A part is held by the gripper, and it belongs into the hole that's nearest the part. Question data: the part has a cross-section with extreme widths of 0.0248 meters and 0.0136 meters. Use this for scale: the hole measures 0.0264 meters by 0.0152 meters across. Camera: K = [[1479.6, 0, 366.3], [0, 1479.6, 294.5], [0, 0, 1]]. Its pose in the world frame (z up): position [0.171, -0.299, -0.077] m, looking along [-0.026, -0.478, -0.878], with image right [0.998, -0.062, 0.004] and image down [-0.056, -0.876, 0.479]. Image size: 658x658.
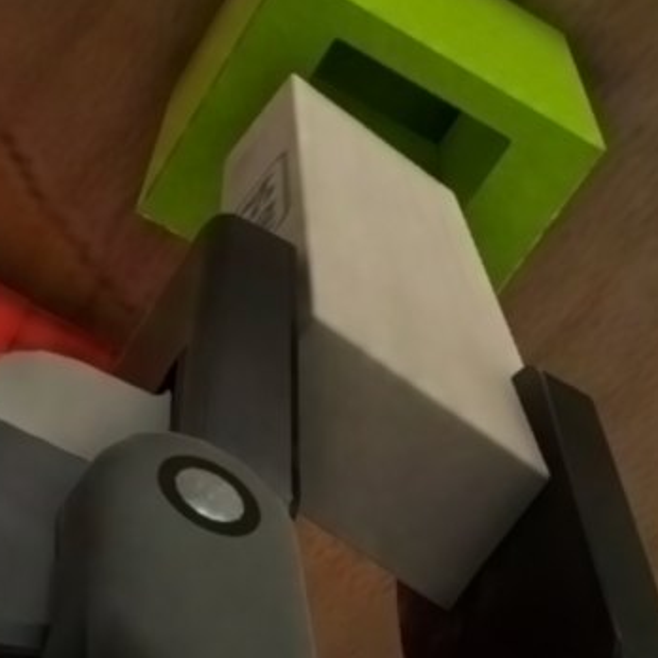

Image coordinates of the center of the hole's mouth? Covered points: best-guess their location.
(393, 137)

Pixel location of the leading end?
(340, 177)

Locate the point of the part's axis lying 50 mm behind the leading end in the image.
(369, 342)

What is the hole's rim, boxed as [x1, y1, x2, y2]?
[274, 36, 513, 232]

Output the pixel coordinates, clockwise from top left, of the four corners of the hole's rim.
(335, 36), (513, 140), (448, 232), (274, 134)

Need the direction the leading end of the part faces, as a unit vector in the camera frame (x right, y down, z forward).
[-0.07, -0.37, 0.93]

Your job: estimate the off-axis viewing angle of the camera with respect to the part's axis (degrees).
17°

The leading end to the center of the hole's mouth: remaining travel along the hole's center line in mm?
12.5 mm

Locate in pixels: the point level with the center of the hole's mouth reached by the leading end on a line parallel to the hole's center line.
(341, 137)

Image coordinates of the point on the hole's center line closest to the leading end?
(395, 178)

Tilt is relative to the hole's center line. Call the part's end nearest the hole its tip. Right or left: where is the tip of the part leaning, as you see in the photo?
left

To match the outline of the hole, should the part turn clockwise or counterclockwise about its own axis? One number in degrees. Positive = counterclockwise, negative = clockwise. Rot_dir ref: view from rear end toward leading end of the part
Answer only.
7

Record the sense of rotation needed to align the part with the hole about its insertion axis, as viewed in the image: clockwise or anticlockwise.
anticlockwise

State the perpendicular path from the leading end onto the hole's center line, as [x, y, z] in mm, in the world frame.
[6.6, -0.5, 0.0]

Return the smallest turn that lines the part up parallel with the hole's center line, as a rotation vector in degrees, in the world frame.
[7, -4, 0]

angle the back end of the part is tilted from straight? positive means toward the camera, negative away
+7°

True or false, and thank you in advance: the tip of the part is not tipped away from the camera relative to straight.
False

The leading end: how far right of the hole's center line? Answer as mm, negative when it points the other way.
-6.6

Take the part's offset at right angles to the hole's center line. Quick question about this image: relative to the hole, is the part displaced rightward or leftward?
It's displaced leftward.

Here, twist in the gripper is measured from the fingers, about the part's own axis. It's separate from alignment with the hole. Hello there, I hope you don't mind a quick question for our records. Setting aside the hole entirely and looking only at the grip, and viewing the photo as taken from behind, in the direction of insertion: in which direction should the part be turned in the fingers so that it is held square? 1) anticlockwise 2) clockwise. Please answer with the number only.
1

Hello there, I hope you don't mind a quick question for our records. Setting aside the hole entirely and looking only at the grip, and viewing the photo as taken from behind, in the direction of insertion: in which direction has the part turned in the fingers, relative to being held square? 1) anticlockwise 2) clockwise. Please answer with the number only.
2
